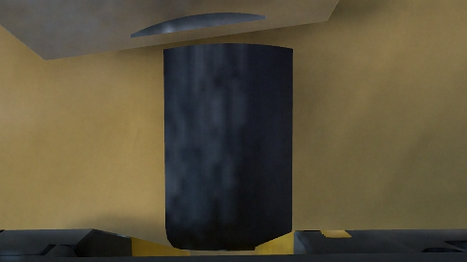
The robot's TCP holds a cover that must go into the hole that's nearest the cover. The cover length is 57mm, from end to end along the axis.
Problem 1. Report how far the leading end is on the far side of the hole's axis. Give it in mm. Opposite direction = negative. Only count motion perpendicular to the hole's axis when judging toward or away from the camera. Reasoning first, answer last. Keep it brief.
Leading end at (228, 46), hole at (197, 21)
Gap along the axis ≈ 5.6 mm
Pushed straight in, it lands at (225, 27)
Its miss has a component of 10.0 px to the far side
Scale that way ≈ 1.87 px/mm
Offset = 10.0 / 1.87 = 5.3 mm
Answer: 5.3

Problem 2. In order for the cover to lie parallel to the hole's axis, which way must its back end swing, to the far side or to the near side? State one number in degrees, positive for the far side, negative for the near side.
-7
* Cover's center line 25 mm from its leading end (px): (228, 137)
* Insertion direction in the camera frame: [-0.14, -0.99, 0.09]
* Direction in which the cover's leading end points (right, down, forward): [0.00, -1.00, -0.05]
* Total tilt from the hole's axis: 11°
